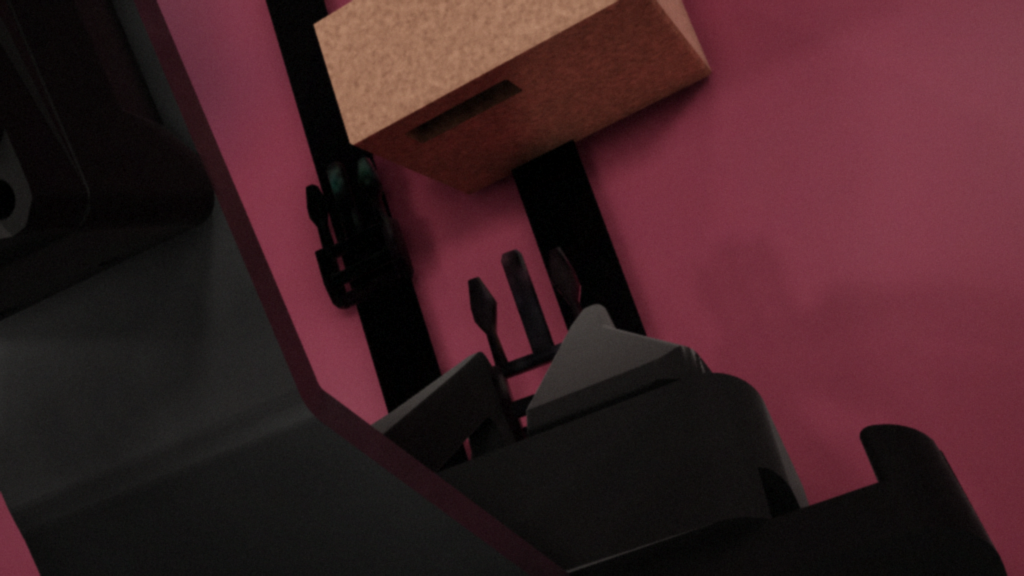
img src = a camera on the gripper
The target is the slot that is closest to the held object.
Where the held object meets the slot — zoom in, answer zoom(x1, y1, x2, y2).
zoom(290, 0, 680, 390)
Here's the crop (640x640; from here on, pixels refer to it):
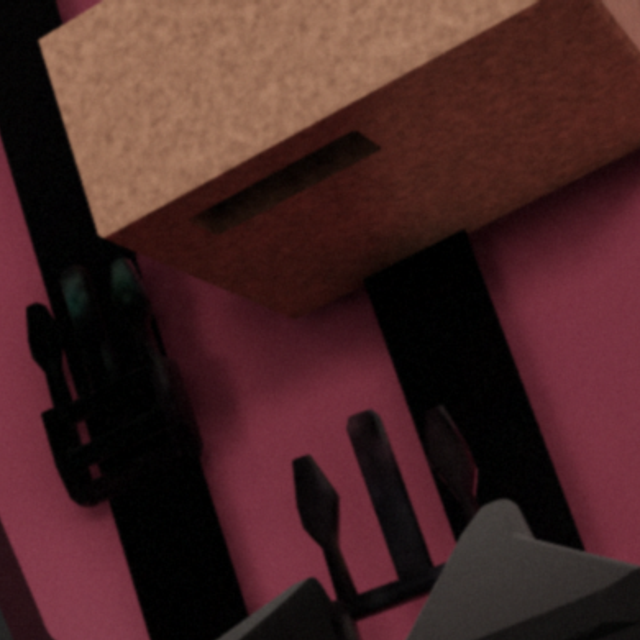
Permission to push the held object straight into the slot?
No. Turn the held object 16.9° counterclockwise, as seen from its back end. Then slide it straight in.
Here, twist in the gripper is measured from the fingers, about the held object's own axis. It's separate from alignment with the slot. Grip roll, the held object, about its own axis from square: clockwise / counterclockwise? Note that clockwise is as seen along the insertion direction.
clockwise
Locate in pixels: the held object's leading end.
x=361, y=415
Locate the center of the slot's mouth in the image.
x=283, y=184
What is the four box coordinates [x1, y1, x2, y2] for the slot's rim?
[185, 129, 382, 235]
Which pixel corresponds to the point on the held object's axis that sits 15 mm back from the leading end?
x=402, y=533
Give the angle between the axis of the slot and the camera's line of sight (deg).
65.1
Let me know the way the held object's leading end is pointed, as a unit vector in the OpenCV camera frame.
[-0.32, -0.91, 0.26]
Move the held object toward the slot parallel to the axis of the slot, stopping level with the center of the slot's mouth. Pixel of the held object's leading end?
x=282, y=185
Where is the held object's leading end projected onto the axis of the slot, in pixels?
x=362, y=414
